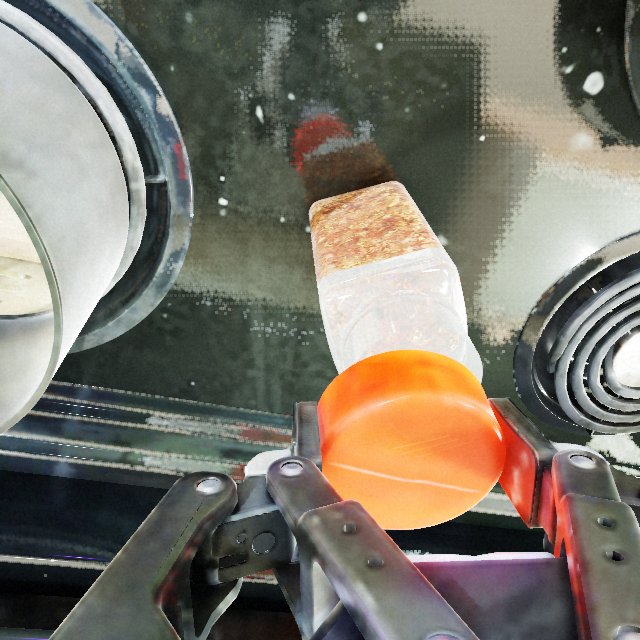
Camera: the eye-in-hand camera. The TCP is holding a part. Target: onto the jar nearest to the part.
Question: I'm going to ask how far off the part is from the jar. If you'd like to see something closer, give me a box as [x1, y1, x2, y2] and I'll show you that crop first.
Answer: [220, 250, 520, 550]
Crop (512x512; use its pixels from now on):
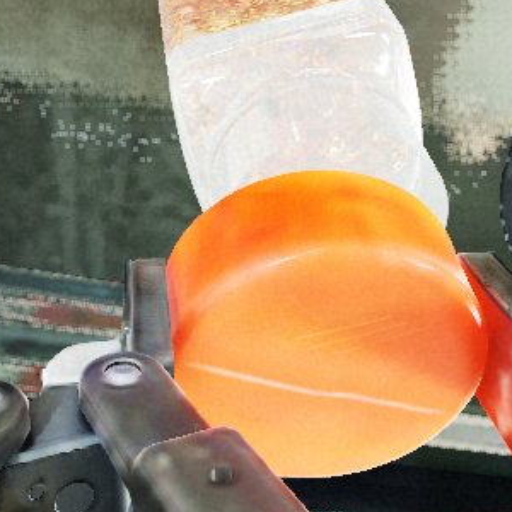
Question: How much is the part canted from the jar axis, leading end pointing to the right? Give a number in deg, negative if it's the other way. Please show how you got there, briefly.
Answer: Leading end at (306, 288)
20 mm back along its center line: (326, 368)
If it were straight, that would be at (329, 369)
The difference has a component of 2.3 px to the left
At about 5.88 px/mm, that's 2.3 / 5.88 = 0.4 mm
Its rear end leans asin(0.4 / 20) = 1° that way, so its leading end points to the right
So: 1
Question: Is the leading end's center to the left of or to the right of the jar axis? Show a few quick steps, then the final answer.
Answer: Leading end at (306, 288), jar at (333, 228)
Gap along the axis ≈ 23.8 mm
Pushed straight on, it lands at (284, 211)
Its miss has a component of 41.5 px to the left
Scale that way ≈ 4.68 px/mm
Offset = 41.5 / 4.68 = 8.9 mm
So: Left
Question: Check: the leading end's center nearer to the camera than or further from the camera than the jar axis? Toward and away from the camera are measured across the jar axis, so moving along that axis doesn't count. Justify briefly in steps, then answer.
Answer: Leading end at (306, 288), jar at (333, 228)
Gap along the axis ≈ 23.8 mm
Pushed straight on, it lands at (284, 211)
Its miss has a component of 31.0 px nearer to the camera
Scale that way ≈ 3.58 px/mm
Offset = 31.0 / 3.58 = 8.7 mm
So: Nearer
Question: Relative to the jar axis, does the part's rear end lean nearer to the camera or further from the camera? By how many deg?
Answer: Nearer, 1°
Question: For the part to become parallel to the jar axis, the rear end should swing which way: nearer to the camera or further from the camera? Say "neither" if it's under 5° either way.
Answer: neither
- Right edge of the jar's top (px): (448, 195)
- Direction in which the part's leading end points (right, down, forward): [-0.04, -0.52, 0.85]
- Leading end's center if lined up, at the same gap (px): (360, 306)
